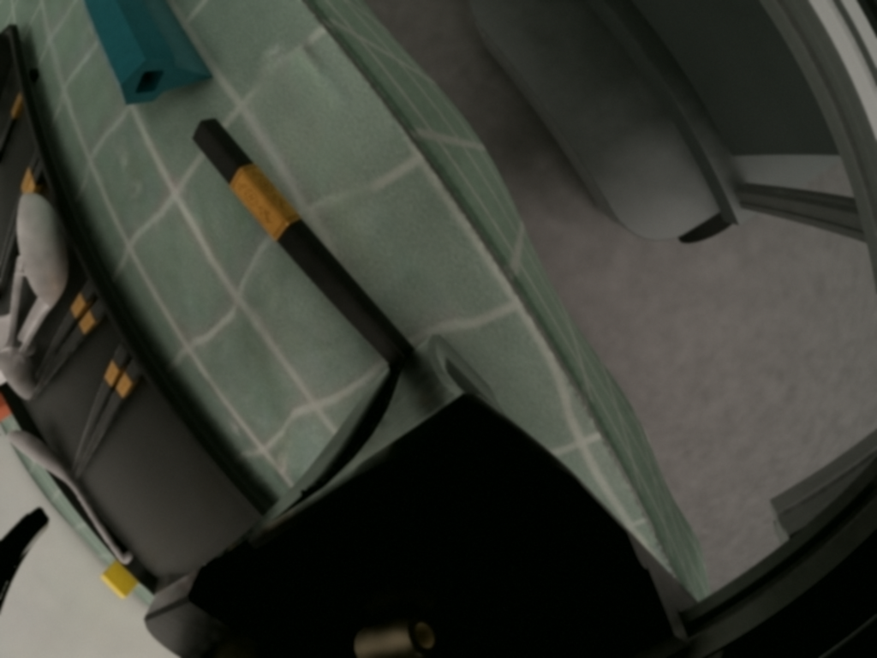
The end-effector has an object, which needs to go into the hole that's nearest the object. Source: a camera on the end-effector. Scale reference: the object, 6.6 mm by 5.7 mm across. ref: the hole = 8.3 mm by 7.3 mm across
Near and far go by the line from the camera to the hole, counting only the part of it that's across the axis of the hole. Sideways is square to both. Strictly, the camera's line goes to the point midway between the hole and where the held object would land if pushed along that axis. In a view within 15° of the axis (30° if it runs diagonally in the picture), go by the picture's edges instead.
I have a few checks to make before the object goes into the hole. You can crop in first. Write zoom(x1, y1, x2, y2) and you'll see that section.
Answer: zoom(30, 0, 290, 260)
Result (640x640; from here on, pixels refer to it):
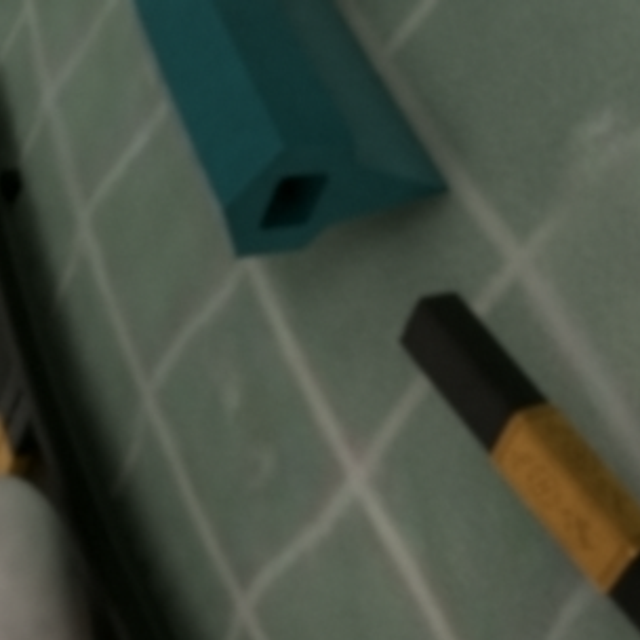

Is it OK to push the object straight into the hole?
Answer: No. Swing the object's rear end 6.2° to the left, pivoting on its leading end. Move the object 6.2 mm to the left and 6.6 mm further from the camera. Then push it straight in.
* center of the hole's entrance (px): [294, 201]
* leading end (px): [424, 313]
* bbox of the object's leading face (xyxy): [392, 285, 457, 342]
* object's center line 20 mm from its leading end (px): [534, 445]
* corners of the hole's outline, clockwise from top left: [279, 176], [332, 172], [307, 225], [256, 231]
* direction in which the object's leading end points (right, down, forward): [-0.65, -0.74, -0.18]
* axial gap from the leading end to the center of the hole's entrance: 29.1 mm
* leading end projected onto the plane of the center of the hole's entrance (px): [324, 140]
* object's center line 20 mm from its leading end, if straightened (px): [516, 461]
